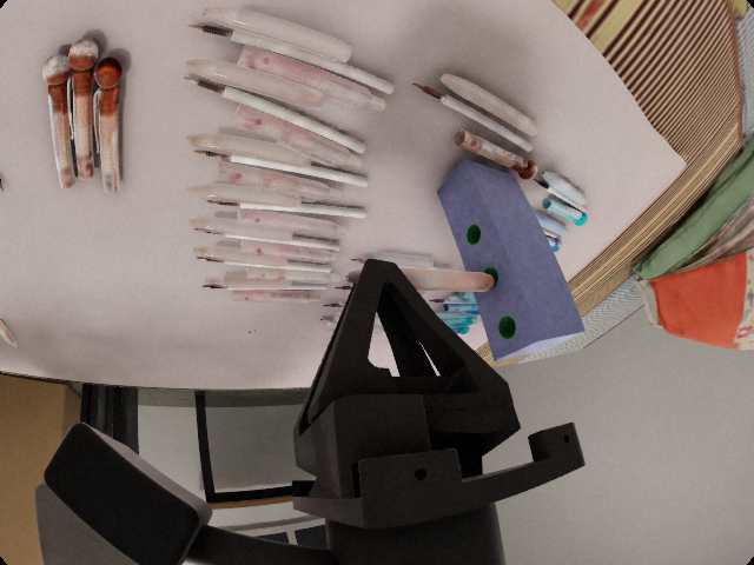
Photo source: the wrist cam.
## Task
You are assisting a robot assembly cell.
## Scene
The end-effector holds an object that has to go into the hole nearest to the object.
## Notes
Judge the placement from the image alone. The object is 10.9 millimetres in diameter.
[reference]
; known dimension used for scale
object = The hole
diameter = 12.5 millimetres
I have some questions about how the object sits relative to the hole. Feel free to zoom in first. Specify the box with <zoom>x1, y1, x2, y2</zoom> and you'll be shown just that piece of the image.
<zoom>410, 210, 530, 330</zoom>
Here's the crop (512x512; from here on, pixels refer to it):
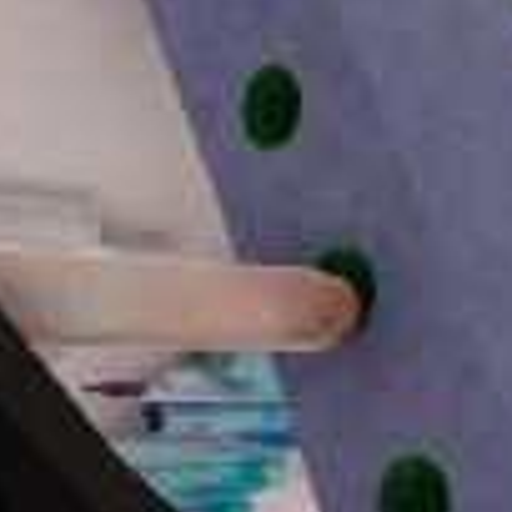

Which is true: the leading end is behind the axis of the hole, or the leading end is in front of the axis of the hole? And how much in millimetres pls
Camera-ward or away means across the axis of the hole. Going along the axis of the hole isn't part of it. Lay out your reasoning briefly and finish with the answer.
Leading end at [335, 310], hole at [341, 293]
Gap along the axis ≈ 2.7 mm
Pushed straight in, it lands at [348, 311]
Its miss has a component of 8.0 px toward the viewer
Scale that way ≈ 5.22 px/mm
Offset = 8.0 / 5.22 = 1.5 mm
Answer: 1.5 mm in front

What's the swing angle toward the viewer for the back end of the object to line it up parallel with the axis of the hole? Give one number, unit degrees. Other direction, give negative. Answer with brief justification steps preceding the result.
If it were straight, the object would be seen about 43° from end-on
It's seen about 45° from end-on
Its back end leans 45 - 43 = 2° away from the viewer, so its leading end points toward the viewer
Answer: 2

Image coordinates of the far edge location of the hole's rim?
[309, 292]

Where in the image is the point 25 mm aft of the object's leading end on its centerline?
[195, 305]

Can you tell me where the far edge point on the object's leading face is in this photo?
[312, 309]

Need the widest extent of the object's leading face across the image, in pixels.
67

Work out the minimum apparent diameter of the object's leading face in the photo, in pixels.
46

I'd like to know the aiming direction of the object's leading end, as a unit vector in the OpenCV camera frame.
[0.90, 0.03, 0.43]

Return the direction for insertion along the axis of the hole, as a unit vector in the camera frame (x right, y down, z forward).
[0.89, 0.02, 0.45]

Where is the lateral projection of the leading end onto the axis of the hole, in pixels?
[328, 292]
